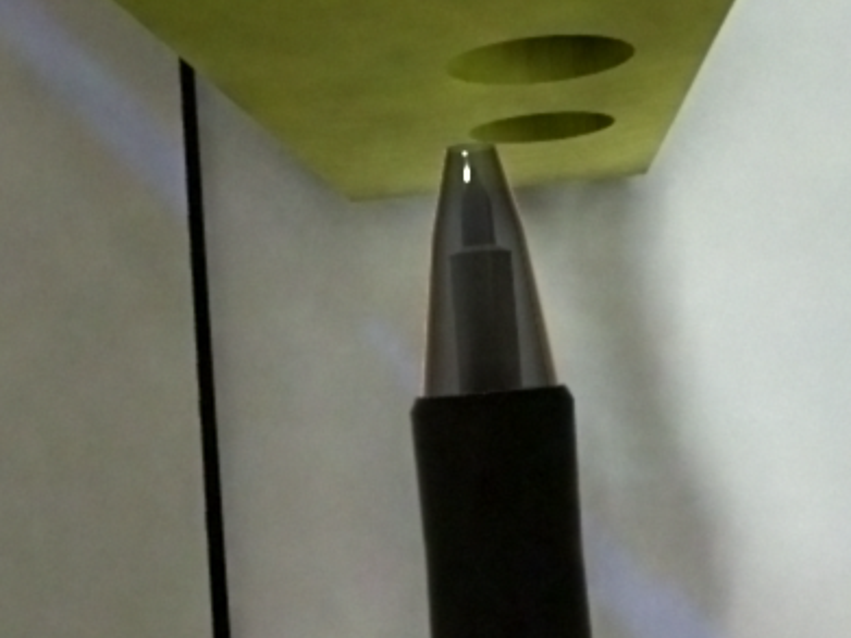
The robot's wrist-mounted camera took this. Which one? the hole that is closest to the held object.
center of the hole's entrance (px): (539, 61)
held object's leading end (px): (471, 147)
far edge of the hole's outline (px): (539, 83)
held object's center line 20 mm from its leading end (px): (495, 435)
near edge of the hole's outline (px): (540, 35)
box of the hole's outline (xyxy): [444, 34, 635, 84]
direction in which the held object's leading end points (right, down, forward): [-0.09, -0.99, 0.09]
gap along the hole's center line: 5 mm
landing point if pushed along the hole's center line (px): (464, 80)
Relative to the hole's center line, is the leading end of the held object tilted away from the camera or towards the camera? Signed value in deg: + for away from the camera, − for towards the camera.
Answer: 0
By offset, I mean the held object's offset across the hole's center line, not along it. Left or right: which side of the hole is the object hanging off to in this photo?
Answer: left
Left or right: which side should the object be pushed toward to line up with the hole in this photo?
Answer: right
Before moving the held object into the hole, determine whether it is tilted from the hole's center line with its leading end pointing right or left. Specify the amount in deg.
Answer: 0 deg
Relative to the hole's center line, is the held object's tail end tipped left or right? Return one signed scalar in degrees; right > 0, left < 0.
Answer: 0
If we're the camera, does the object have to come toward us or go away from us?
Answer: toward us
